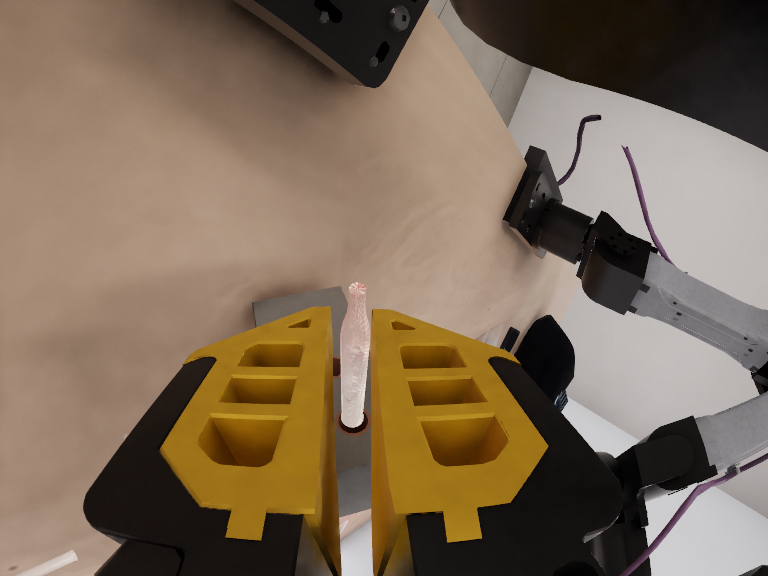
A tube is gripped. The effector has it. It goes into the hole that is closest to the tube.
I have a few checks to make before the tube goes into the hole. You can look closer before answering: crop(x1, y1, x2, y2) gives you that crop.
crop(270, 320, 460, 510)
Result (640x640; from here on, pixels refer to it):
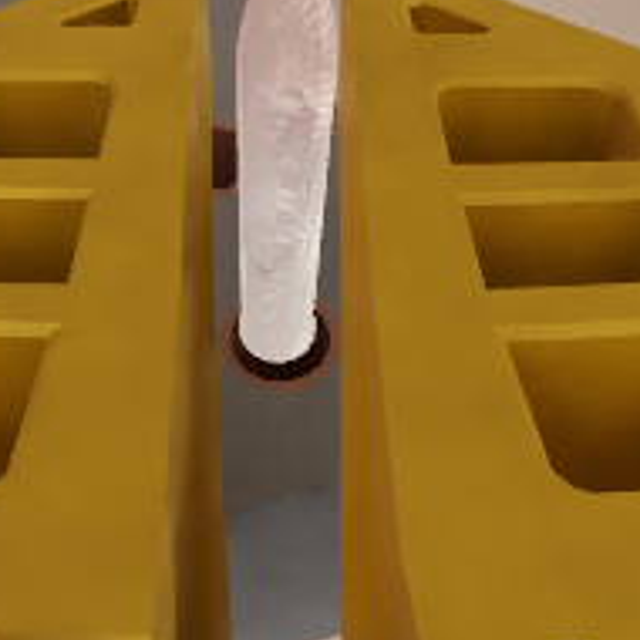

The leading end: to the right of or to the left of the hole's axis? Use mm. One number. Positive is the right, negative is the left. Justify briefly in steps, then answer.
Leading end at (277, 327), hole at (280, 338)
Gap along the axis ≈ 14.6 mm
Pushed straight in, it lands at (278, 399)
Its miss has a component of 2.6 px to the left
Scale that way ≈ 9.36 px/mm
Offset = 2.6 / 9.36 = 0.3 mm
Answer: -0.3

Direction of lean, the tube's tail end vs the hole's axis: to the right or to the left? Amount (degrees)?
1° right

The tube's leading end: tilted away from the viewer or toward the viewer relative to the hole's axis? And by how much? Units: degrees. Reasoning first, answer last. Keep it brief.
If it were straight, the tube would be seen about 32° from end-on
It's seen about 23° from end-on
Its tail end leans 32 - 23 = 9° toward the viewer, so its leading end points away from the viewer
Answer: 9° away

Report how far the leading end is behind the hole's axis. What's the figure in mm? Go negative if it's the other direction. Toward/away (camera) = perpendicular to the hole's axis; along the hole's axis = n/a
-7.7

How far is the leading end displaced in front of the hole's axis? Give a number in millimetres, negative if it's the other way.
7.7

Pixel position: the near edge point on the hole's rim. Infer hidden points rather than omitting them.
(281, 381)

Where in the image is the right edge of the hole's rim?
(330, 337)

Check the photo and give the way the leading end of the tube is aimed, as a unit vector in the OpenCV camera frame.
[-0.09, 0.67, 0.74]
